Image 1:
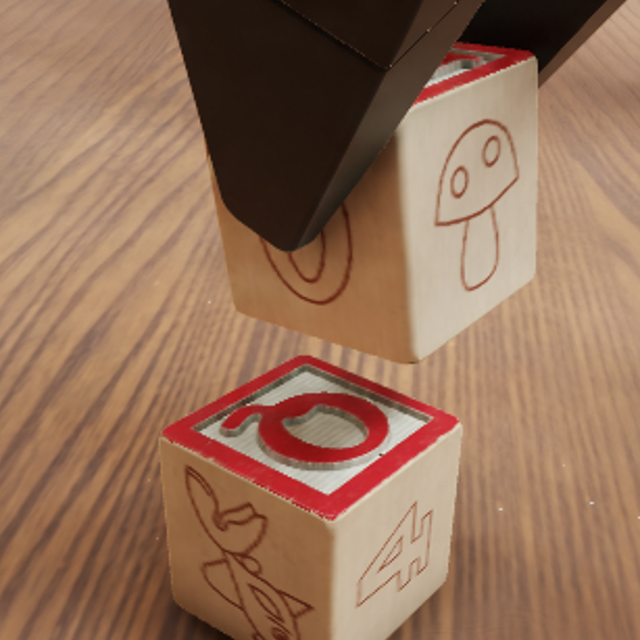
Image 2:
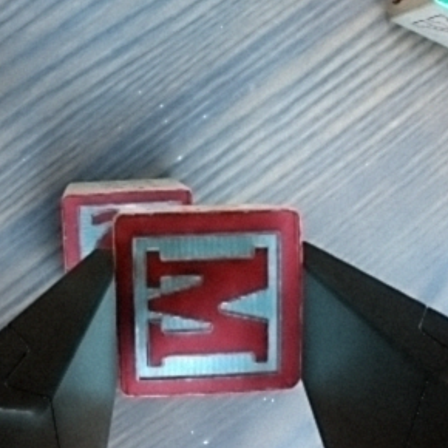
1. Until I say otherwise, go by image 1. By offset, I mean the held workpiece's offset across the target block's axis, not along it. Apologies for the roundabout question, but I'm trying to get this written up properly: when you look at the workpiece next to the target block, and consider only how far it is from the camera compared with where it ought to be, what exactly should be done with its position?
Move it closer to the camera

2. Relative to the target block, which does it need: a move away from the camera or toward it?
toward

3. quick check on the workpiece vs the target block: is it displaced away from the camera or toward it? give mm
away from the camera, 8 mm

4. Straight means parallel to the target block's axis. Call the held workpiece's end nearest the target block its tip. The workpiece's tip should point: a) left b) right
a

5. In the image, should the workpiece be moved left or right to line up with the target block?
Left

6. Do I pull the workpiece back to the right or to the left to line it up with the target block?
left

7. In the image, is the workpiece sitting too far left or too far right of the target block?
Right
